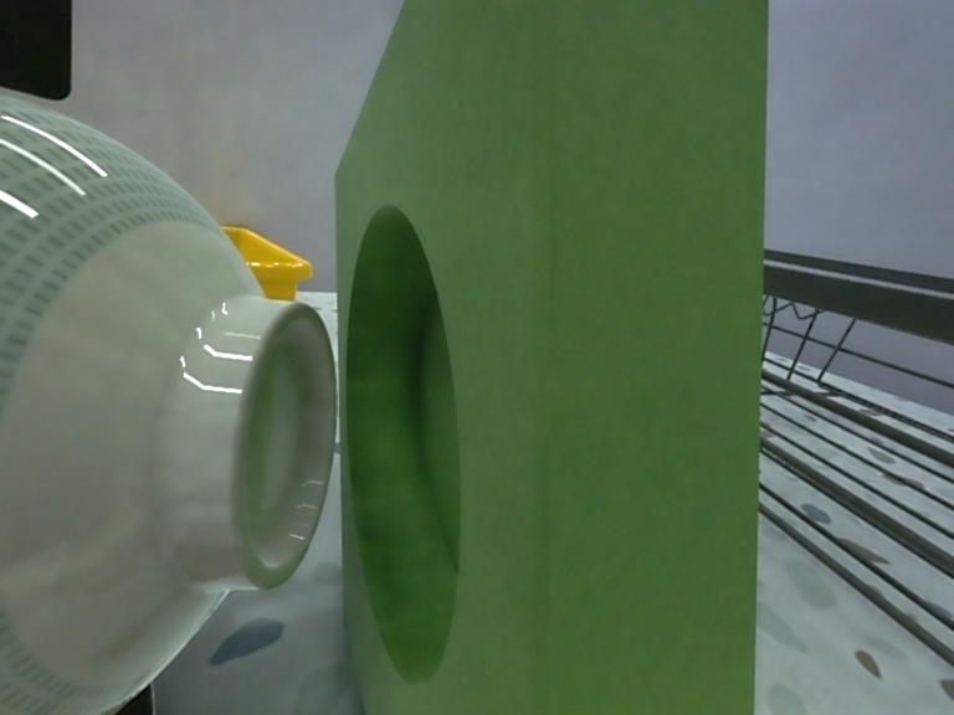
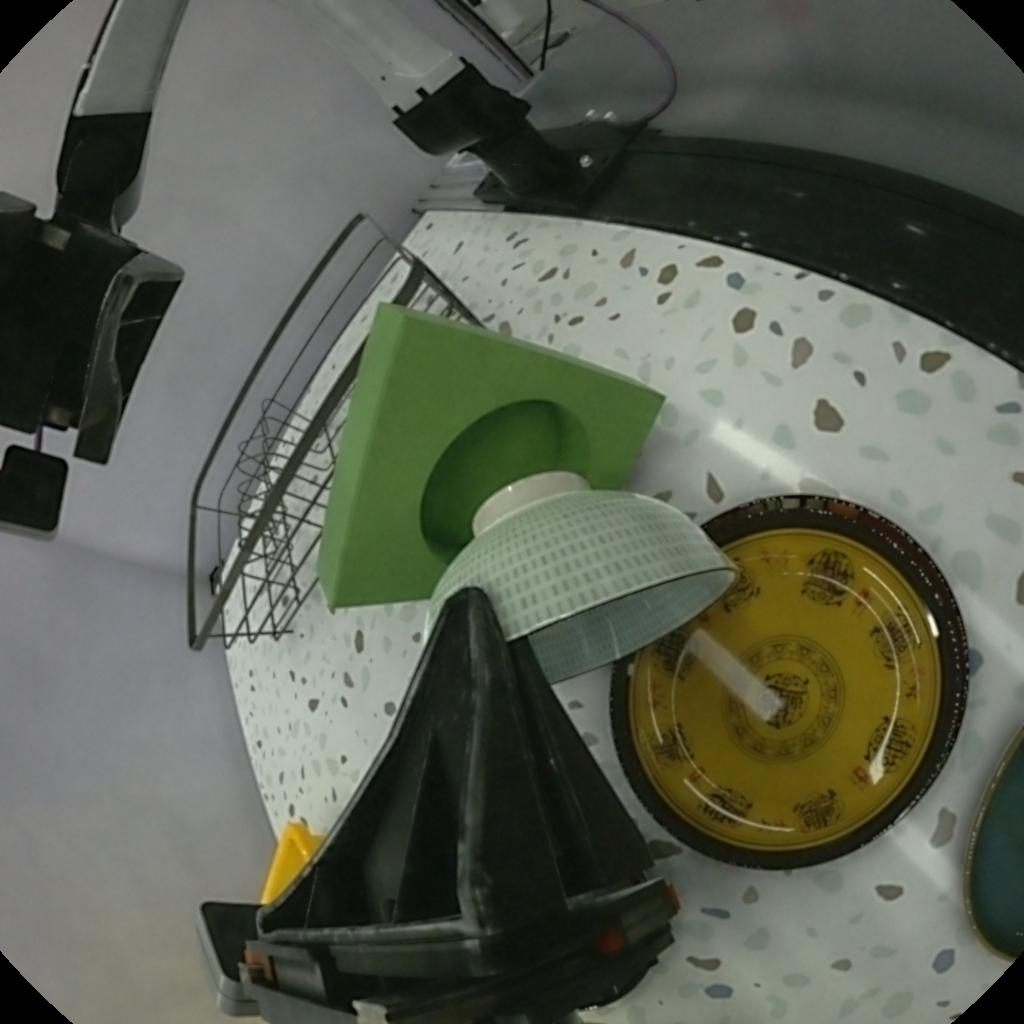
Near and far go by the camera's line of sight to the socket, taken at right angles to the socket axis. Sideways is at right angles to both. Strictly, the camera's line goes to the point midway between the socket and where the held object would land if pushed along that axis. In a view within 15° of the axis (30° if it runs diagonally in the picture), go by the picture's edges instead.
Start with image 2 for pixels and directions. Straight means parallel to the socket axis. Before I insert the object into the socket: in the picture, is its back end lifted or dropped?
Dropped
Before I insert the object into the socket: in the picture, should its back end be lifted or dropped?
Lifted
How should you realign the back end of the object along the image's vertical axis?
Tilt it up
